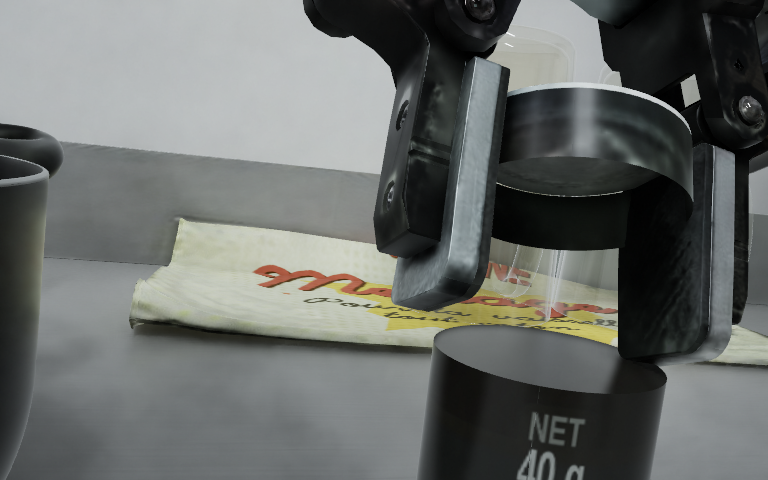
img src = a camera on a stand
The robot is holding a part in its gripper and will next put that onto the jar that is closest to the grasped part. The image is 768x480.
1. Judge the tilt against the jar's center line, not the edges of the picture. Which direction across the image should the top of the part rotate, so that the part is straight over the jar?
Right
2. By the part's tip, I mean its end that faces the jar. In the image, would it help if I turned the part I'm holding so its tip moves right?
No
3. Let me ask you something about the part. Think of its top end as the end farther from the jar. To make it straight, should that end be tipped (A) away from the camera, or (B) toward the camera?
B
